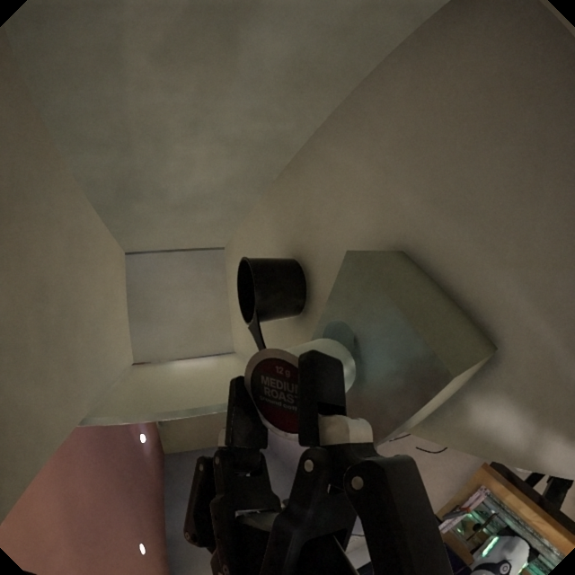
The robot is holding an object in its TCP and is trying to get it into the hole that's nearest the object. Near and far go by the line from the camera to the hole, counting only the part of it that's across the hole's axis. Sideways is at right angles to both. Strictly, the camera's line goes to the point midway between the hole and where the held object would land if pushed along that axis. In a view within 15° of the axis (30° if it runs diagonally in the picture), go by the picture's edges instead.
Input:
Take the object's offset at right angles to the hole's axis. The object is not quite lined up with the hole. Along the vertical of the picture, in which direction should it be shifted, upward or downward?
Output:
Upward
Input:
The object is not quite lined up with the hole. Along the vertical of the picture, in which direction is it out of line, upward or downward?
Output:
Downward
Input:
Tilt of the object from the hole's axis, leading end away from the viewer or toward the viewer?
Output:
away
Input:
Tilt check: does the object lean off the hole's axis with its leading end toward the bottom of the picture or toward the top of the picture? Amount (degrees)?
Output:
11° up
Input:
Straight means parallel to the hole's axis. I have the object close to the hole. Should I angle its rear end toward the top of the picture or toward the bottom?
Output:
Top
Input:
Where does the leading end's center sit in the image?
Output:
x=328, y=366
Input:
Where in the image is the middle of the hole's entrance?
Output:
x=339, y=353
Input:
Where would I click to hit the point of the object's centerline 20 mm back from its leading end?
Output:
x=310, y=378
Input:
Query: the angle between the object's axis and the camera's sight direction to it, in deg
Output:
36
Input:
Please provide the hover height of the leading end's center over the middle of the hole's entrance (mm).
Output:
9
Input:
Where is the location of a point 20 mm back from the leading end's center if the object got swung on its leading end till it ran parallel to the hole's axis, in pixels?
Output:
x=298, y=373
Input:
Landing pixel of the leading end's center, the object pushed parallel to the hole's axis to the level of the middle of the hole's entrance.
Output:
x=341, y=363
